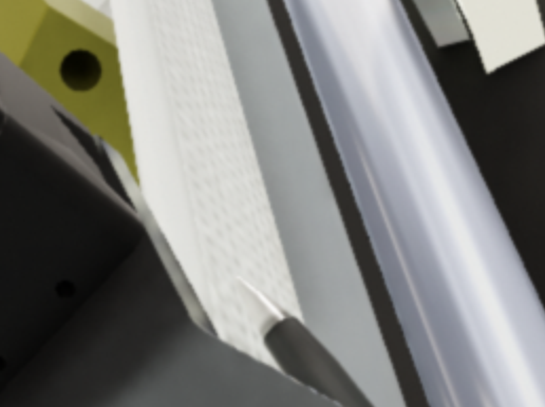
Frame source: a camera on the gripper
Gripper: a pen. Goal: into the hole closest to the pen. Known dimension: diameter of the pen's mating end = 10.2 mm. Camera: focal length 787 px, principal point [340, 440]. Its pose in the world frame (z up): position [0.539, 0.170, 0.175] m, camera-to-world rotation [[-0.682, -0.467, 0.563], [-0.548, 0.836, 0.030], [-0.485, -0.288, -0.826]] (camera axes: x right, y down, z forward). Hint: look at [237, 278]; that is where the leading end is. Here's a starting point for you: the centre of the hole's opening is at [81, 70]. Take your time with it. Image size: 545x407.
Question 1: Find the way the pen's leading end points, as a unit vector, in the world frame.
[0.93, -0.29, 0.24]
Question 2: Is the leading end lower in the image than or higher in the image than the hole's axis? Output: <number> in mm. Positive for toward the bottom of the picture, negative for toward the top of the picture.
-2.6
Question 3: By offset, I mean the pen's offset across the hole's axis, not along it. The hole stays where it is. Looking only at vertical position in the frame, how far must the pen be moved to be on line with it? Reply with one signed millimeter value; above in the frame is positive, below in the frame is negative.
-2.6 mm
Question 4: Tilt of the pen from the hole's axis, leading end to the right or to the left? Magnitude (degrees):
7.0° left
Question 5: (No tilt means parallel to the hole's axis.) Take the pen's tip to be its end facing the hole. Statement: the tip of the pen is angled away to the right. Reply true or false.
false
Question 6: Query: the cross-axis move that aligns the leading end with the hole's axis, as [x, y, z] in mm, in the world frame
[0.2, 0.7, -2.7]
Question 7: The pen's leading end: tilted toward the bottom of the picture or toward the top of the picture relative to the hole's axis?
up
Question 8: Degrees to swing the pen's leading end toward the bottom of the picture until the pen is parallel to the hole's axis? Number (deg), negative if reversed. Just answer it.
11.7
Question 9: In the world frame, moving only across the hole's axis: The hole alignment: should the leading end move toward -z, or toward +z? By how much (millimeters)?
2.7 mm -z
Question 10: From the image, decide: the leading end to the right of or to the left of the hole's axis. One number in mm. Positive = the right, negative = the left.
-0.9
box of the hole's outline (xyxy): [59, 49, 101, 91]
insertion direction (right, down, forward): [-0.50, -0.68, 0.53]
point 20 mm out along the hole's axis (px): [105, 103]
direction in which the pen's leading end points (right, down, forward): [-0.59, -0.74, 0.32]
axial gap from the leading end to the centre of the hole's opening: 104.5 mm
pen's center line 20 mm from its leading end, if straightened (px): [281, 338]
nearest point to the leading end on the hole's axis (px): [242, 287]
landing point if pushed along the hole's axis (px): [75, 62]
